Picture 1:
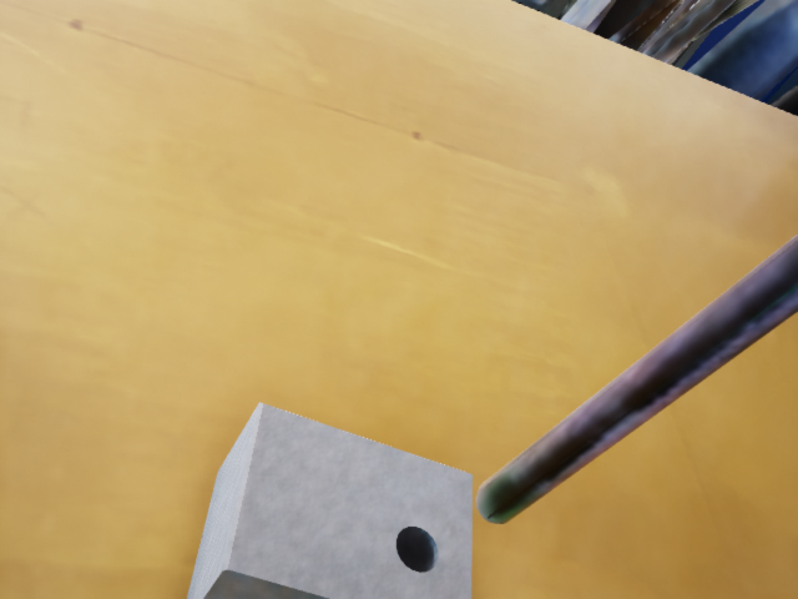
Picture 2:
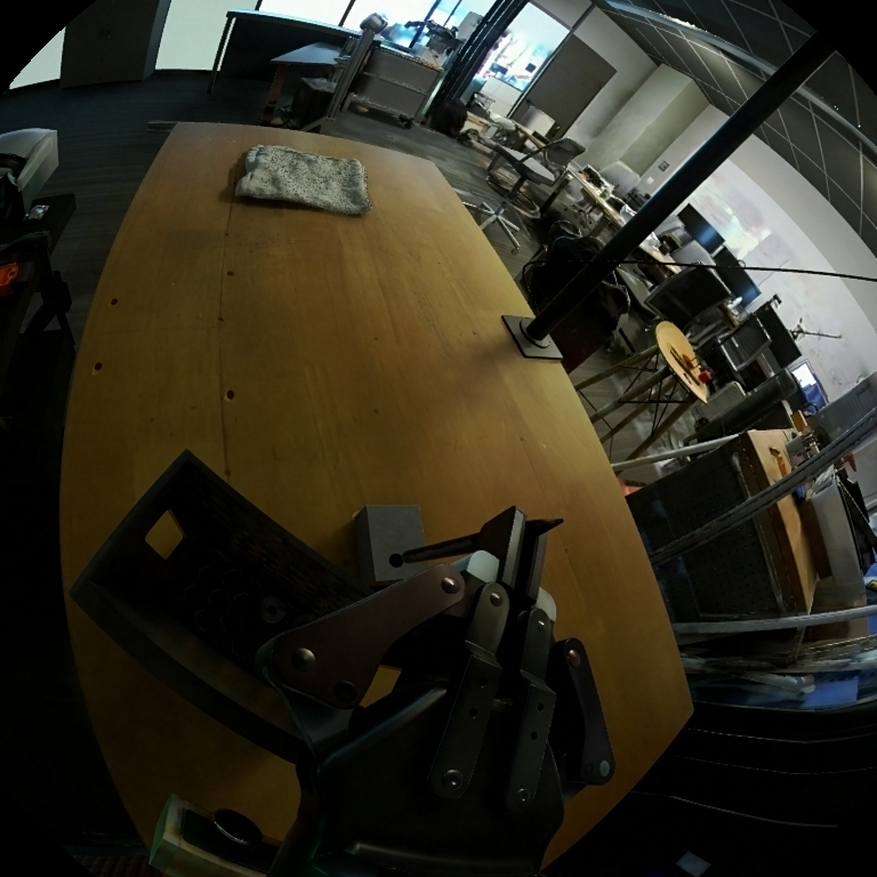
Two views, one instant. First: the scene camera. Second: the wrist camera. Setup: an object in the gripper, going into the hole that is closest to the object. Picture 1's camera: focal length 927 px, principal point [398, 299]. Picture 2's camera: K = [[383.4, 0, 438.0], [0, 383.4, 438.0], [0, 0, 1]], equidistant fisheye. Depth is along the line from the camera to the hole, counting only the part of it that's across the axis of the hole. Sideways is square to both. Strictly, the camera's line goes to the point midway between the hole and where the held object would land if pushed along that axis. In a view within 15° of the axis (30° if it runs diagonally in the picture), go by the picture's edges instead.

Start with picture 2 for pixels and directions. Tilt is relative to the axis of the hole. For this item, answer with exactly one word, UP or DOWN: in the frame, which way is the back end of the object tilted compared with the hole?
DOWN
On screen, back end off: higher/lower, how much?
Lower, 7°
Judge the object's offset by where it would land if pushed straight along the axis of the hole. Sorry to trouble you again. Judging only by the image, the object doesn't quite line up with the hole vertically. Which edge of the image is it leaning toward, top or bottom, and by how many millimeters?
Bottom, 1 mm
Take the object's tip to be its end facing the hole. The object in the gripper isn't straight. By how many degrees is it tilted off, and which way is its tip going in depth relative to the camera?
2°, tip away from the camera
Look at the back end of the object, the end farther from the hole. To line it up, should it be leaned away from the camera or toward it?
Away
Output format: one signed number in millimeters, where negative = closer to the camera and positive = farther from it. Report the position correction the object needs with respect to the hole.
4
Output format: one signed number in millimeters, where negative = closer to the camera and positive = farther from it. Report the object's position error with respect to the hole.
-4
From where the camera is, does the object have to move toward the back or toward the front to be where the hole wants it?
back
